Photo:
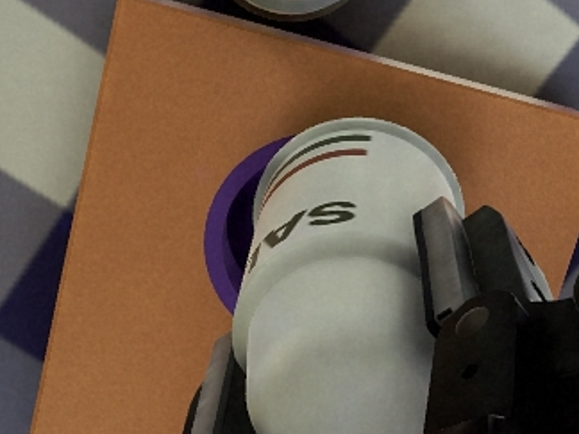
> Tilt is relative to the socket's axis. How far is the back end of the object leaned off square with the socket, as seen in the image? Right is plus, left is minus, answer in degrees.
-7°
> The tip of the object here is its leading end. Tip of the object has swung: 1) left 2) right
2
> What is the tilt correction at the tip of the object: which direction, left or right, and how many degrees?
Left, 7°
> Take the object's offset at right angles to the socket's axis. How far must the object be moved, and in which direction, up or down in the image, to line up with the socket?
12.2 mm down
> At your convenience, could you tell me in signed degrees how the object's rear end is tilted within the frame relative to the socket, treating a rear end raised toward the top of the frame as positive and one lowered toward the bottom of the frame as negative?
-9°
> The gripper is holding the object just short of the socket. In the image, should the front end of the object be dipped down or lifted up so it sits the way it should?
down
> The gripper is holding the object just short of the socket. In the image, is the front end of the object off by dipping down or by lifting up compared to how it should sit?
up
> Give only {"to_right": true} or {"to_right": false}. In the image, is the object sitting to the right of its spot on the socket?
{"to_right": true}
